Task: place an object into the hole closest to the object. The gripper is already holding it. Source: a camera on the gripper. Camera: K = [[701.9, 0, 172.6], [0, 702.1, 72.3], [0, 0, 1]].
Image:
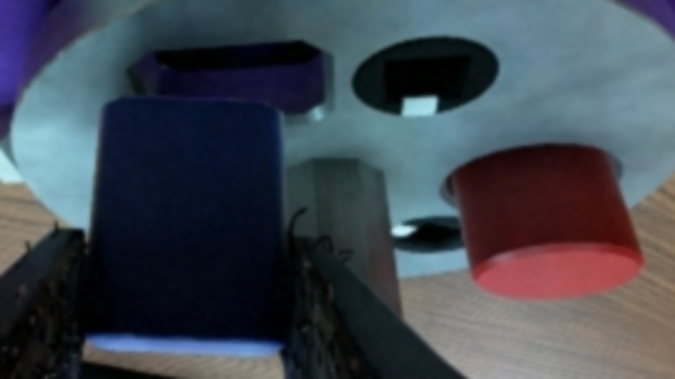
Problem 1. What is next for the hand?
Tilt the object's rear end 8.6 deg closer to the camera, pivoting on its leading end. Twist it 11.3 deg counterclockwise, as seen from its rear end. Move the object 0.0062 m right and 0.0027 m closer to the camera. Then push it straight in.
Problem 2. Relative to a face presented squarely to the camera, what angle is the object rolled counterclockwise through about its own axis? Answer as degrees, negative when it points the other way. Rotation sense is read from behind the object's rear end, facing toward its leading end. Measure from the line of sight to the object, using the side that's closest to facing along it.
-0.3
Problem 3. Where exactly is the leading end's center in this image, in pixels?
[191, 120]
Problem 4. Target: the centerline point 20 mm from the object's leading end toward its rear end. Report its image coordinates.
[187, 255]
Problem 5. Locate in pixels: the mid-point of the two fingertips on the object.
[186, 268]
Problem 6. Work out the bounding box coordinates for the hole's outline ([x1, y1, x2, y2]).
[130, 42, 331, 129]
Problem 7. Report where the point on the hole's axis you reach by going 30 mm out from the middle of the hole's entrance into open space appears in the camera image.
[232, 290]
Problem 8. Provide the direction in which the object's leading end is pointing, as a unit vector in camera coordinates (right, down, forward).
[0.04, -0.90, 0.43]
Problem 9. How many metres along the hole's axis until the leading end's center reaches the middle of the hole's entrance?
0.0038 m
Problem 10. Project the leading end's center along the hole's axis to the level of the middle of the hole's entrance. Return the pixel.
[192, 99]
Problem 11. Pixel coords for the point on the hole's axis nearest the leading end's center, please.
[232, 112]
